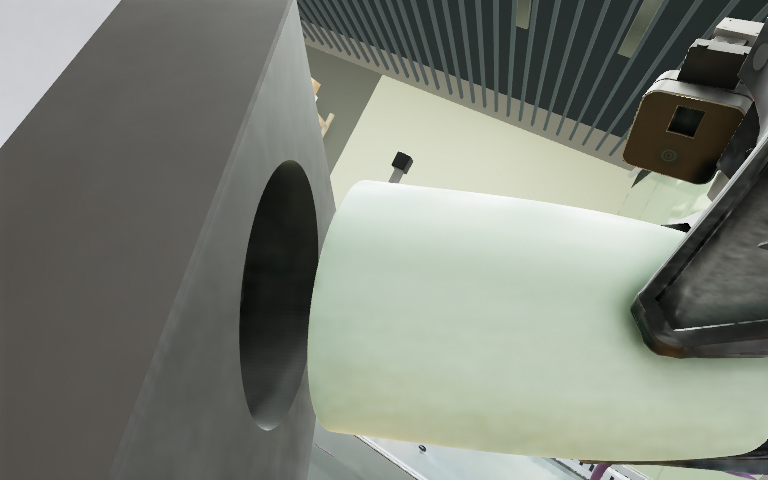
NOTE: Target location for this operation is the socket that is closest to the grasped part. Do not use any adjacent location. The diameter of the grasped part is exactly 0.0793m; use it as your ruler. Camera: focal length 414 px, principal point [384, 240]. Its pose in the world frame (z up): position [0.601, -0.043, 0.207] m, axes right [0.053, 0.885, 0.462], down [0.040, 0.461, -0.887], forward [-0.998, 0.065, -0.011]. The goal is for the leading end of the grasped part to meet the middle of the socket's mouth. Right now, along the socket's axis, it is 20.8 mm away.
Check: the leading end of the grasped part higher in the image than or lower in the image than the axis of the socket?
lower
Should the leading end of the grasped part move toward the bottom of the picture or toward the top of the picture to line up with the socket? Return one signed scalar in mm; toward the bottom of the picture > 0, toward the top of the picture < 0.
-2.5
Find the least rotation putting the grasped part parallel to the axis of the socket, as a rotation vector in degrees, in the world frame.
[2, -5, 9]
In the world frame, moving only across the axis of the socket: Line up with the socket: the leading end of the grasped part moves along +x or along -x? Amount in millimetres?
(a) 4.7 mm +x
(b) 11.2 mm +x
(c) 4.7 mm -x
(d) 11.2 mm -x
a
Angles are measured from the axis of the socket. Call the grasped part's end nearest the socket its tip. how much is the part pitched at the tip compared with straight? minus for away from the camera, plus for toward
-10°
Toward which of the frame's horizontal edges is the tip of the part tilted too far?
Toward the top edge
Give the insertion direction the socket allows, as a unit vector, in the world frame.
[-0.11, -0.90, -0.42]
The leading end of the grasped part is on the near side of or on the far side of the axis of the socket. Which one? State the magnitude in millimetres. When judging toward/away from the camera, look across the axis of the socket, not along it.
far side, 5.2 mm
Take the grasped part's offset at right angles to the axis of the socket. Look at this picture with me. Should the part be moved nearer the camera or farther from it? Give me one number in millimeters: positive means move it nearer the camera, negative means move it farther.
+5.2 mm
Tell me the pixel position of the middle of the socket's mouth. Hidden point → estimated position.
[290, 289]
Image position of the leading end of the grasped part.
[356, 300]
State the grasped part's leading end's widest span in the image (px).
253 px
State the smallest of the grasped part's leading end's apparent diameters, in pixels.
72 px
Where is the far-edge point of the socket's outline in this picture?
[317, 291]
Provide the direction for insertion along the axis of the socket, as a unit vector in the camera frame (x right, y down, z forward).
[-1.00, -0.05, 0.05]
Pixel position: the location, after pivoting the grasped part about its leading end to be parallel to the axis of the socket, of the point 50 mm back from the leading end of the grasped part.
[510, 308]
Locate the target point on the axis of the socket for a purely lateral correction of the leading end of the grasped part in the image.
[355, 292]
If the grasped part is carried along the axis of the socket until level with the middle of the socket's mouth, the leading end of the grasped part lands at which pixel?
[294, 297]
